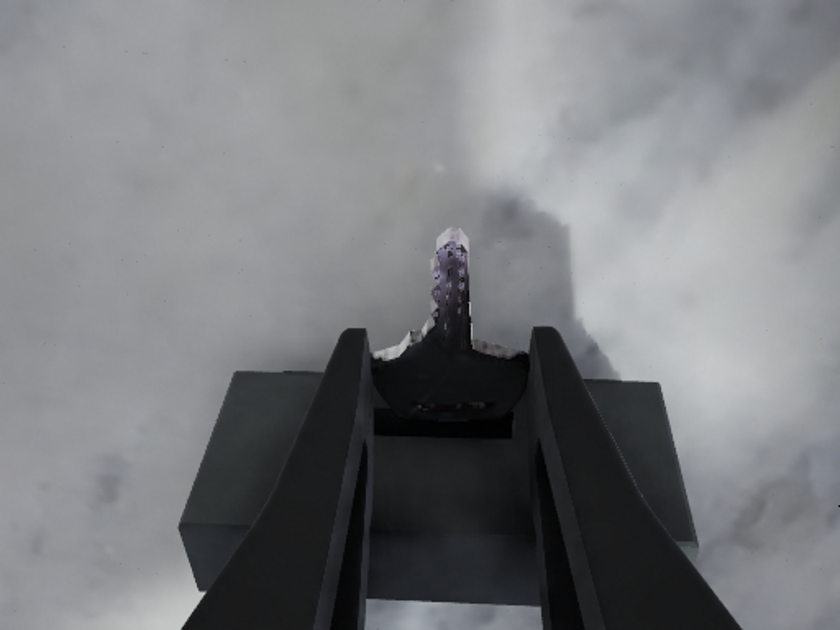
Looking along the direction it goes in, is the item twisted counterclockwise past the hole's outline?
Yes.
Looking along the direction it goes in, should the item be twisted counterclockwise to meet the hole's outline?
No.
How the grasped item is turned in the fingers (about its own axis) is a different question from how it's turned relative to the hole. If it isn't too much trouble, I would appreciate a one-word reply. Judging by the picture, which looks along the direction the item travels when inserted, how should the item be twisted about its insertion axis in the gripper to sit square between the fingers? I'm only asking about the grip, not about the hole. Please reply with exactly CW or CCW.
CCW
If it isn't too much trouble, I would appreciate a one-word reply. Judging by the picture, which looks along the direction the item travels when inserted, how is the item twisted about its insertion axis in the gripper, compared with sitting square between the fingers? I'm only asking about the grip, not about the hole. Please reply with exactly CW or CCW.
CW
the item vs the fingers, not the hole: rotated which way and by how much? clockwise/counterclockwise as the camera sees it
clockwise, 2°
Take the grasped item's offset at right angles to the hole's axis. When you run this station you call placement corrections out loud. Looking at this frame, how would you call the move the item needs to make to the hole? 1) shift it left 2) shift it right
1
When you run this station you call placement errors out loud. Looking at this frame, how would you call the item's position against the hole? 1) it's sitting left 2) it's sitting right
2
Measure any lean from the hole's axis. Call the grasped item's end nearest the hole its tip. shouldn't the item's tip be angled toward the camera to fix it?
yes
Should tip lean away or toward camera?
toward
